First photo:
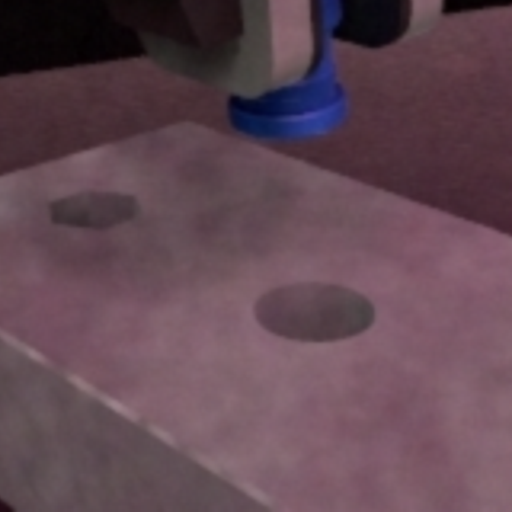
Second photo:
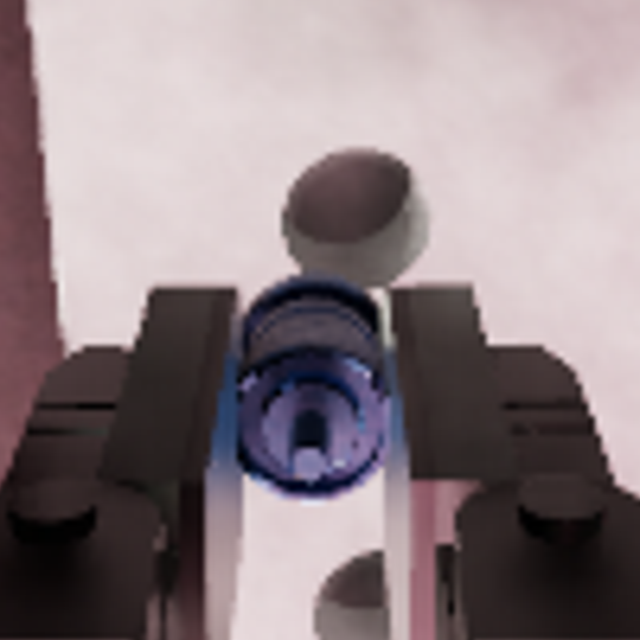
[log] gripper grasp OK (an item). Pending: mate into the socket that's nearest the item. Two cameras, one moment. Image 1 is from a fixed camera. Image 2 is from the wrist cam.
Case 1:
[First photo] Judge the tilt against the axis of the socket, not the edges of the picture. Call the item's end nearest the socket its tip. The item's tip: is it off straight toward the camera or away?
Away, by 3.8°.
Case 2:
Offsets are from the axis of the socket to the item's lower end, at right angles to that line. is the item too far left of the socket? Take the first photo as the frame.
yes
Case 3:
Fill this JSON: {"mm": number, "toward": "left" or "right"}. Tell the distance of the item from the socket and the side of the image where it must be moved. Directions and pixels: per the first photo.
{"mm": 3.6, "toward": "right"}
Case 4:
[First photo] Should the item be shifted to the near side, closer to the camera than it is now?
No
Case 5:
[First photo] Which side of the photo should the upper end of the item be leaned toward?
The right.
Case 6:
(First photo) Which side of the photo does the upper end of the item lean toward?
The left.
